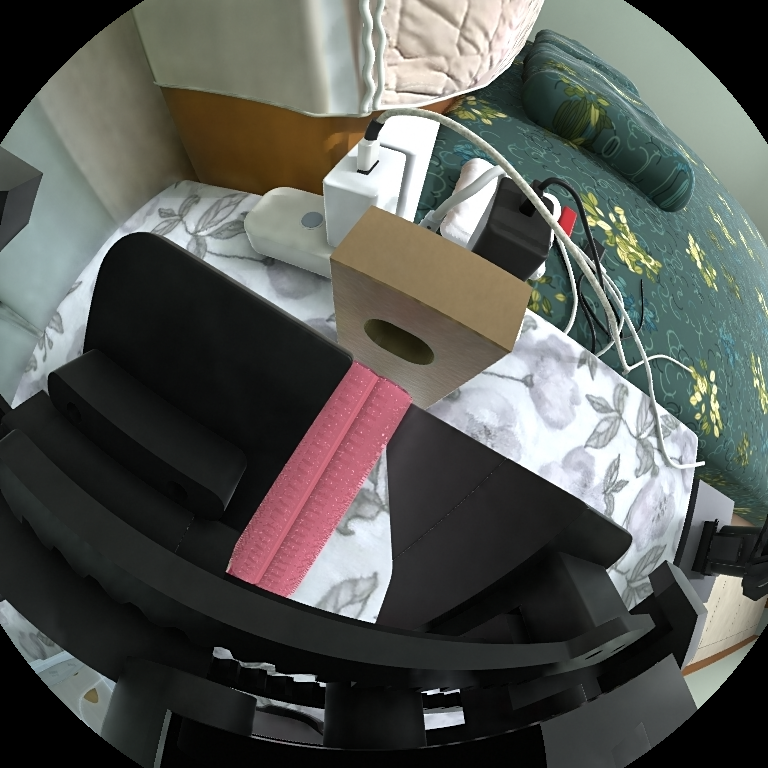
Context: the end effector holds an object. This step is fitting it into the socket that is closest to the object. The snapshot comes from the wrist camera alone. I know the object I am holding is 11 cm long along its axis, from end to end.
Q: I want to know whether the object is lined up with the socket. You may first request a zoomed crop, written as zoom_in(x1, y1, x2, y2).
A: zoom_in(60, 230, 500, 670)
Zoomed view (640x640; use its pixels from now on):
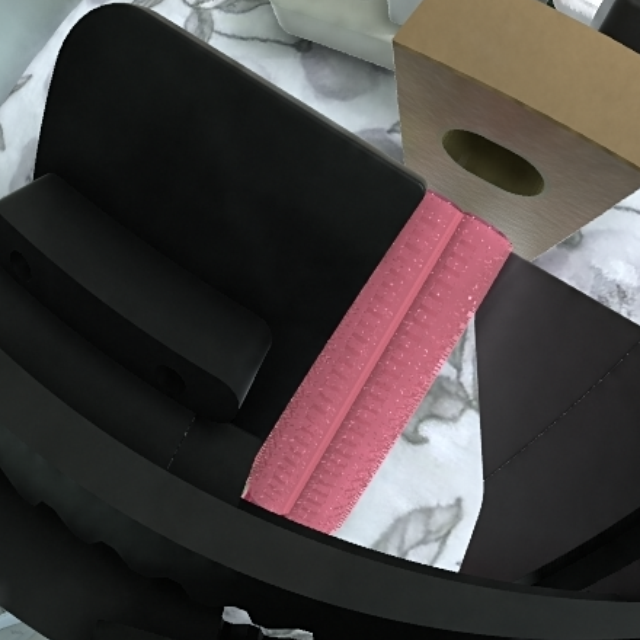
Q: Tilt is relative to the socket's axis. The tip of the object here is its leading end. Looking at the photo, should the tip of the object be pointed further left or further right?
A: It should be pointed further left.
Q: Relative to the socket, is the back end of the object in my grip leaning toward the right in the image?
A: No
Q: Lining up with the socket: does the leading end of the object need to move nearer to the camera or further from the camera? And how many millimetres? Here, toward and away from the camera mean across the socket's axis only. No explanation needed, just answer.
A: Further, 8 mm
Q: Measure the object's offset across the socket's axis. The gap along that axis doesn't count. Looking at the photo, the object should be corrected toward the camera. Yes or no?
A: No
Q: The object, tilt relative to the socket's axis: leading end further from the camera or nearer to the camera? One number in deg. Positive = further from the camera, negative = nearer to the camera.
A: -8.4
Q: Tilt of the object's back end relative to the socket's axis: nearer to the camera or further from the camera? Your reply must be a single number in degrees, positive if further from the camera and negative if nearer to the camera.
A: +8.4
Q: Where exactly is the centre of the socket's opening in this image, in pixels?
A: (492, 164)
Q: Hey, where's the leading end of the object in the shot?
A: (462, 214)
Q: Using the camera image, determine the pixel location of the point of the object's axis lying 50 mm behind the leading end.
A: (353, 398)
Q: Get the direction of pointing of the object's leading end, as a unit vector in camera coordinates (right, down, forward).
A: [0.51, -0.86, 0.10]
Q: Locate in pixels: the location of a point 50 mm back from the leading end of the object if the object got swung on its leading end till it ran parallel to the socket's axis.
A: (356, 410)
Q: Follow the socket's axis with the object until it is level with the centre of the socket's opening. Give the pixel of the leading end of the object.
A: (496, 152)
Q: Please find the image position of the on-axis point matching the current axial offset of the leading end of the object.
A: (460, 222)
